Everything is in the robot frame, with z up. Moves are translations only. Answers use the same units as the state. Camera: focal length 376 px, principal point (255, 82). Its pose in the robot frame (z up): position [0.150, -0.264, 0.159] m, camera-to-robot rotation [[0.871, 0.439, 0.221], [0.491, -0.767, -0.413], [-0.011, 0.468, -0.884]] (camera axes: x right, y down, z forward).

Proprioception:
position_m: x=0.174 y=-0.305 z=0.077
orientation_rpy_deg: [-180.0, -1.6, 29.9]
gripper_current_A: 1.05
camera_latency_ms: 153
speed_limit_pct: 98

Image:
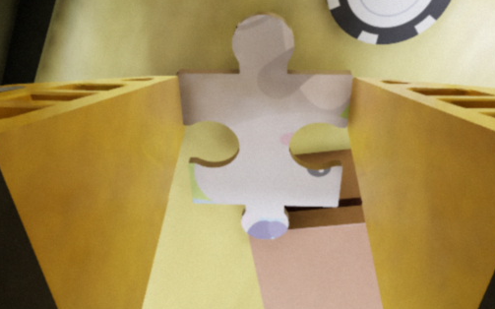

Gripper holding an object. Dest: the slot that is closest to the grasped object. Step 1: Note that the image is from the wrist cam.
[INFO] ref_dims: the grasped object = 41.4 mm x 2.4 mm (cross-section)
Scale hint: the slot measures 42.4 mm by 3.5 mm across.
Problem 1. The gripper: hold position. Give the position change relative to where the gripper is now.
x=0.000 y=0.000 z=0.000
